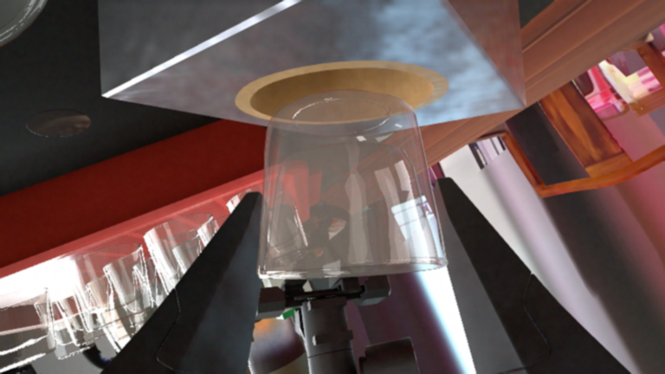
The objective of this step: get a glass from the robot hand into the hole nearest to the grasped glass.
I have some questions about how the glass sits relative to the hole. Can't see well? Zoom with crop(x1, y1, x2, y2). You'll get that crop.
crop(180, 0, 480, 300)
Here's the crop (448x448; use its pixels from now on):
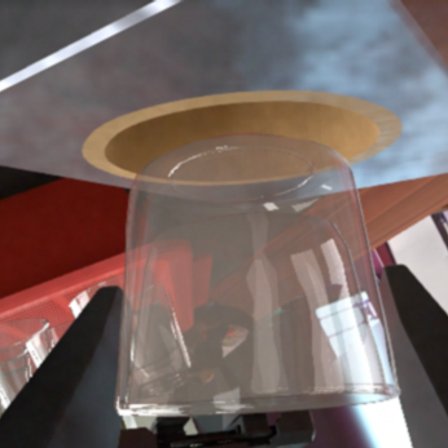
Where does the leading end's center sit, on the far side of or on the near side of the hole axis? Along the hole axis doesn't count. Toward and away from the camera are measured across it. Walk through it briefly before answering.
Leading end at [243, 174], hole at [241, 151]
Gap along the axis ≈ 4.2 mm
Pushed straight in, it lands at [242, 154]
Its miss has a component of 3.3 px to the far side
Scale that way ≈ 1.29 px/mm
Offset = 3.3 / 1.29 = 2.6 mm
Final answer: far side
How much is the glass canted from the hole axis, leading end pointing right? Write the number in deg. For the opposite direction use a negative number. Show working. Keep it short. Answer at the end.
Leading end at [243, 174]
30 mm back along its center line: [250, 314]
If it were straight, that would be at [251, 315]
The difference has a component of 1.2 px left
At about 4.86 px/mm, that's 1.2 / 4.86 = 0.2 mm
Its tail end leans asin(0.2 / 30) = 0° that way
Final answer: 0
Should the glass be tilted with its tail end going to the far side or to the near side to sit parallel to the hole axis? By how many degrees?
far side, 9°
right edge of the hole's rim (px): [377, 141]
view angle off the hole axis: 74°
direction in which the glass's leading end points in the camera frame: [-0.04, -0.98, 0.19]
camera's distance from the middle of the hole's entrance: 11.2 cm
